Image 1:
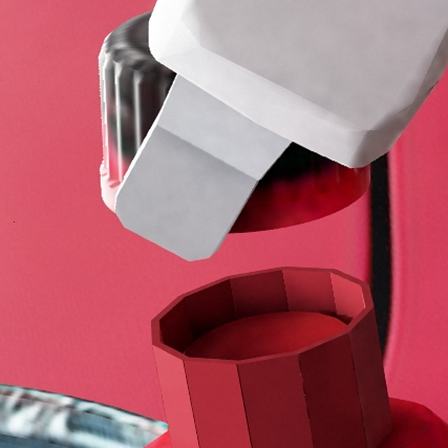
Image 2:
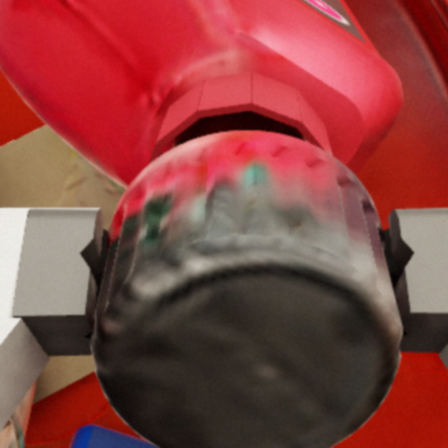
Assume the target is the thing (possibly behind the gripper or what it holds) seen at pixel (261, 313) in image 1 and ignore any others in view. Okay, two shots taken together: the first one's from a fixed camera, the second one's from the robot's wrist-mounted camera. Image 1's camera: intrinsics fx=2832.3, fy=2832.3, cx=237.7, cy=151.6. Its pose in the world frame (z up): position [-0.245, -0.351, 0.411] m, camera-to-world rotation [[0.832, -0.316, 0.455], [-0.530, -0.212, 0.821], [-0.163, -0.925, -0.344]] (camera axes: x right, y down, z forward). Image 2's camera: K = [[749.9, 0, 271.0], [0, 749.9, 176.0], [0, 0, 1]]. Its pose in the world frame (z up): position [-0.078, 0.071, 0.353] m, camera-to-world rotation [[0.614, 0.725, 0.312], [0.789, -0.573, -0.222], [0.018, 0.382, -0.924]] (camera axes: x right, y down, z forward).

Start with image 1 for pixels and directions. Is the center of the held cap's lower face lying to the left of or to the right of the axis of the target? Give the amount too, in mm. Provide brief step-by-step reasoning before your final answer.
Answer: Leading end at [236, 184], target at [261, 313]
Gap along the axis ≈ 23.1 mm
Pushed straight on, it lands at [258, 310]
Its miss has a component of 2.3 px to the left
Scale that way ≈ 5.94 px/mm
Offset = 2.3 / 5.94 = 0.4 mm
Answer: Left, 0.4 mm
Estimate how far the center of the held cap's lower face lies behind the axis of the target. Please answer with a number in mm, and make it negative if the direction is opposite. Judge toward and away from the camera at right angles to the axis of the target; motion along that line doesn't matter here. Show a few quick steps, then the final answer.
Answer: Image 1: leading end at [236, 184], target at [261, 313]
Image 2: leading end at [246, 254], target at [240, 199]
Let g be the gap along the axis, d the offset away from image 1's camera, and s the offset to the right in image 1
s ≈ -0.4 mm
In image 1 it looks 21.8 mm out along the axis: 0.92 g + 0.4 d = 21.8
In image 2 it looks 1.5 mm across the axis (right is positive): 0.98 d + 0.22 s = 1.5
Solving: g = 23.0 mm, d = 1.6 mm
Answer: 1.6
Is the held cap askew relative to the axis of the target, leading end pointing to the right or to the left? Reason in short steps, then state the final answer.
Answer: Leading end at [236, 184]
10 mm back along its center line: [232, 127]
If it were straight, that would be at [226, 128]
The difference has a component of 6.6 px to the right
At about 6.08 px/mm, that's 6.6 / 6.08 = 1.1 mm
Its rear end leans asin(1.1 / 10) = 6° that way, so its leading end points to the left
Answer: Left
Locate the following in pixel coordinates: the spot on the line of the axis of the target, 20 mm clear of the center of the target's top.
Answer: [241, 204]
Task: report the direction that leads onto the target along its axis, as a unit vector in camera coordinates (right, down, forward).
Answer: [0.16, 0.92, 0.34]
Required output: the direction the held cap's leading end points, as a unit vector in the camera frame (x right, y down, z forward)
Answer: [0.06, 0.94, 0.34]
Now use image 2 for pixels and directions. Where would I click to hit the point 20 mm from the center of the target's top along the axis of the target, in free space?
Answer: [237, 248]
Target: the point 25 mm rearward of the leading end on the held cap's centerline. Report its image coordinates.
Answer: [248, 360]
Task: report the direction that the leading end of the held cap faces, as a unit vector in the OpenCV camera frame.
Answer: [-0.04, -0.48, 0.88]
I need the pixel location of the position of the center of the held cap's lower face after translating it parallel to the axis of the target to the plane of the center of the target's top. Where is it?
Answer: [248, 196]
